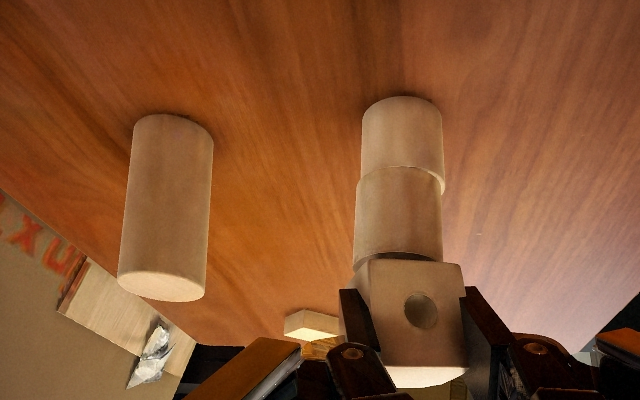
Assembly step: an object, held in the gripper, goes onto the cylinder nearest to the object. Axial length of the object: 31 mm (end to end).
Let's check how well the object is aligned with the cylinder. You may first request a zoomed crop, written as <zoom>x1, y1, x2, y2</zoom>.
<zoom>310, 210, 500, 400</zoom>
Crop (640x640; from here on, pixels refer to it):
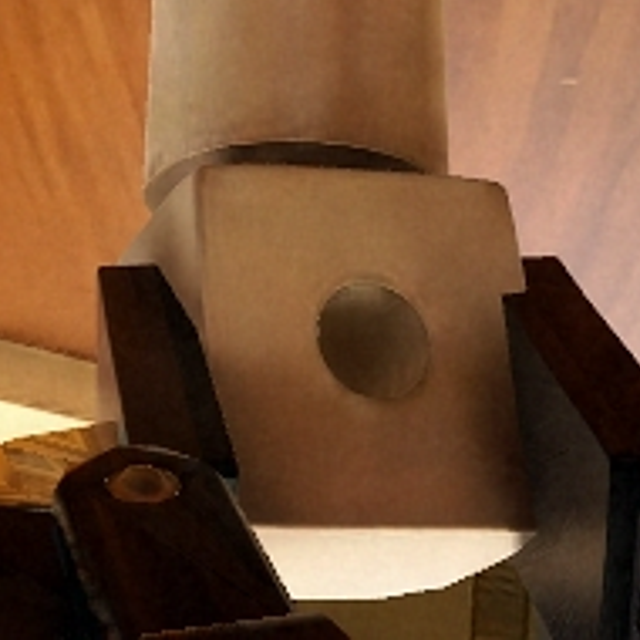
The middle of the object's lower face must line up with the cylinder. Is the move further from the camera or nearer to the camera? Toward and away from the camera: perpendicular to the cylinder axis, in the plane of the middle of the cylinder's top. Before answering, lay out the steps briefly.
Leading end at (295, 226), cylinder at (295, 204)
Gap along the axis ≈ 3.4 mm
Pushed straight on, it lands at (295, 192)
Its miss has a component of 12.1 px nearer to the camera
Scale that way ≈ 4.05 px/mm
Offset = 12.1 / 4.05 = 3.0 mm
Final answer: Further
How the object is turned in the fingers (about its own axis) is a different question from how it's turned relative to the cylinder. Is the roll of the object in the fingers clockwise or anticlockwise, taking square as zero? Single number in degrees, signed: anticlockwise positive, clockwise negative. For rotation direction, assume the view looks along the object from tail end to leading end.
-12
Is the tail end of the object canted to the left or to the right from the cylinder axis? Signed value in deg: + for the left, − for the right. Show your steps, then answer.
Leading end at (295, 226)
30 mm back along its center line: (329, 564)
If it were straight, that would be at (296, 563)
The difference has a component of 32.6 px to the right
At about 12.05 px/mm, that's 32.6 / 12.05 = 2.7 mm
Its tail end leans asin(2.7 / 30) = 5° that way, so its leading end points to the left
Final answer: -5
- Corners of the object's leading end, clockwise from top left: (190, 156), (510, 176), (382, 286), (101, 271)
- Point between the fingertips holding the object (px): (321, 360)
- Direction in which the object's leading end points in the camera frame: [-0.03, -0.88, 0.48]
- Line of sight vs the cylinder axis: 68°
